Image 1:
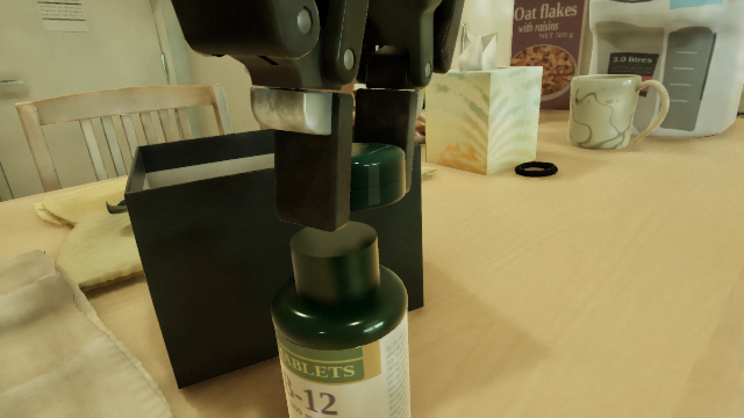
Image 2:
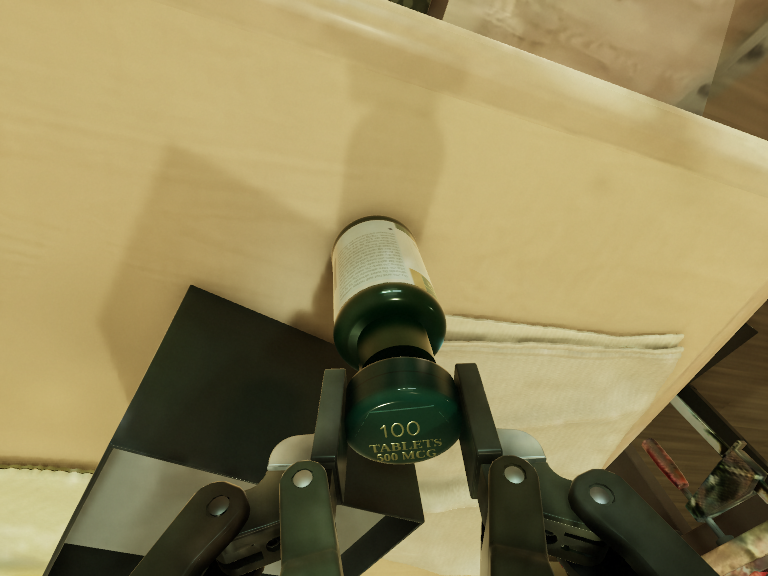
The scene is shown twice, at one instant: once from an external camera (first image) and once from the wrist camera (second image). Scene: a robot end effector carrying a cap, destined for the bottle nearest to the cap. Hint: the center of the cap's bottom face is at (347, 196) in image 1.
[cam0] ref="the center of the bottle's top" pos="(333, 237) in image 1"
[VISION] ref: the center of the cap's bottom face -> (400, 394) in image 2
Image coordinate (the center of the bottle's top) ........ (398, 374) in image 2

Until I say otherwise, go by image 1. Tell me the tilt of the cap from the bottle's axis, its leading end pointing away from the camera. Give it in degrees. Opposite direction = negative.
-5
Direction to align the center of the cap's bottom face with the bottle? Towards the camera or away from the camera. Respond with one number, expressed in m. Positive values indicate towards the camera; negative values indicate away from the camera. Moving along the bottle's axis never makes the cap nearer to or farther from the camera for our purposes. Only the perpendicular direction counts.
-0.0021
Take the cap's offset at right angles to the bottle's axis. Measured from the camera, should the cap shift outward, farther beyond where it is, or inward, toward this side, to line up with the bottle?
Outward
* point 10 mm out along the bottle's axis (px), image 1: (331, 210)
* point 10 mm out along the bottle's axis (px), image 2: (402, 394)
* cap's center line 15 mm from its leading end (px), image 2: (404, 431)
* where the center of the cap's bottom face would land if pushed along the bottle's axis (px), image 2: (394, 364)
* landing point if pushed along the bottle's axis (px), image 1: (350, 237)
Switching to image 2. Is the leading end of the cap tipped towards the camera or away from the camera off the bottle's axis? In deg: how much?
towards, 1 deg
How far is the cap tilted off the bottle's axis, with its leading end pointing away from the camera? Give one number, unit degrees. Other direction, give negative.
-1
